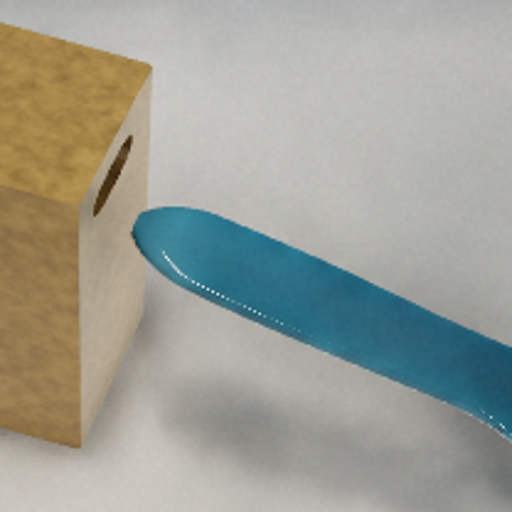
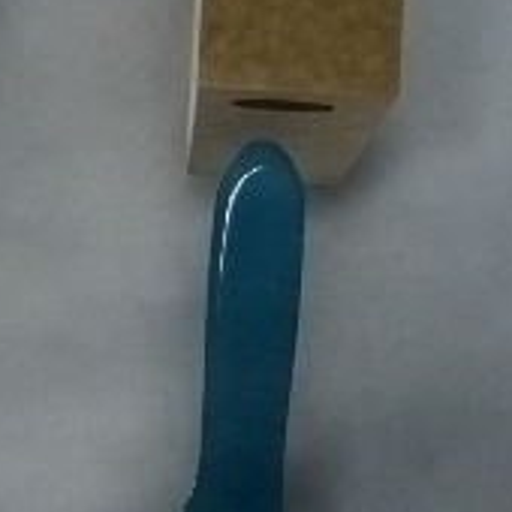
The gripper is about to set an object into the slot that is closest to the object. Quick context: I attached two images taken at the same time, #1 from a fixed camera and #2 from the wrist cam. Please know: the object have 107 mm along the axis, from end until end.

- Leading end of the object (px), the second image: (264, 141)
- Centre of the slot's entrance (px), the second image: (283, 105)
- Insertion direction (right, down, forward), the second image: [0.05, -1.00, 0.04]
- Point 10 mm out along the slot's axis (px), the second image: (280, 178)
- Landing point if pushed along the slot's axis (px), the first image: (107, 215)

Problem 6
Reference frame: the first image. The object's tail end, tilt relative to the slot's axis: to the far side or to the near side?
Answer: Far side

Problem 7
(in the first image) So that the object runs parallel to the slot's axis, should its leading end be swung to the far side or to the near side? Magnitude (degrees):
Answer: 9° to the far side
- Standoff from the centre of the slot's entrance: 3.6 mm

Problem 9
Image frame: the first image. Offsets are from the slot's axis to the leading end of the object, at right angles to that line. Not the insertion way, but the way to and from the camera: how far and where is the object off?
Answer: 2.2 mm too far from the camera

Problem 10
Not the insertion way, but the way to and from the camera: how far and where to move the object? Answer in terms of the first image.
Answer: 2.2 mm closer to the camera
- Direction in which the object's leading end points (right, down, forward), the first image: [-0.91, -0.38, -0.15]
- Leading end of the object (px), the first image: (135, 222)
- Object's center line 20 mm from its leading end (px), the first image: (286, 288)
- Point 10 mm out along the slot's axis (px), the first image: (193, 196)
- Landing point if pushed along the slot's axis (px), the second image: (265, 116)
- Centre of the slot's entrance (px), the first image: (113, 174)
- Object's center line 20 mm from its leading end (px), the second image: (255, 285)
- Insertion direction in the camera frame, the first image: [-0.96, -0.27, 0.01]

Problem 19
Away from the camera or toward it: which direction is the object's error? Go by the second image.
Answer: Away from the camera.

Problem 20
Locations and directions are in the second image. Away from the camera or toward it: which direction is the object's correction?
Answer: Toward the camera.
